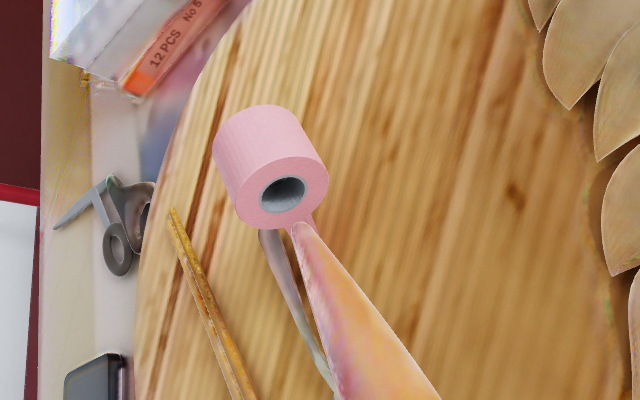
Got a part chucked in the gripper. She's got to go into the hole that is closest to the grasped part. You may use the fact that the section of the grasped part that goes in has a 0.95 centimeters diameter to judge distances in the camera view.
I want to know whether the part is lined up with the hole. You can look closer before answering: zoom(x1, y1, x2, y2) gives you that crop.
zoom(210, 110, 420, 320)
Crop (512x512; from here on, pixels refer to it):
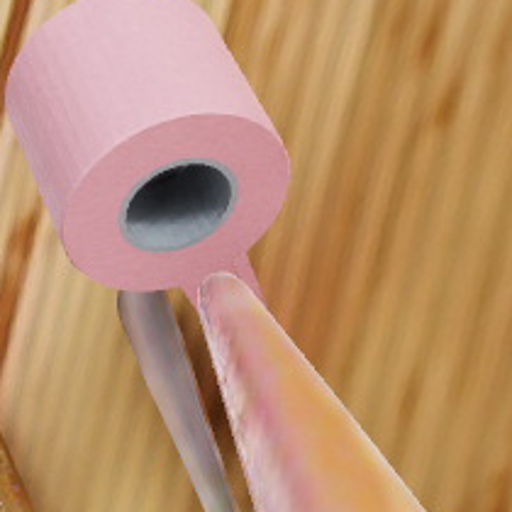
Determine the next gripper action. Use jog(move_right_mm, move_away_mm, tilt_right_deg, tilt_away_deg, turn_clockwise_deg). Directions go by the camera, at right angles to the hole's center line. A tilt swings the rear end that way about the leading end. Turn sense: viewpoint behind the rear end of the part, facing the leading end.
jog(0.3, 0.5, 0, 5, 0)
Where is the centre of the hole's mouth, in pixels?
(178, 206)
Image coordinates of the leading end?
(214, 281)
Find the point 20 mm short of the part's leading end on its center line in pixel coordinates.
(268, 387)
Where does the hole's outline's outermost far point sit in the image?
(195, 238)
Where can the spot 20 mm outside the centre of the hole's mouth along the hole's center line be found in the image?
(230, 309)
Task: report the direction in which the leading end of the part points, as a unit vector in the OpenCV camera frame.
[-0.35, -0.62, 0.70]
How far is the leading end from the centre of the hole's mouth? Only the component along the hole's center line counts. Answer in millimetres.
15 mm
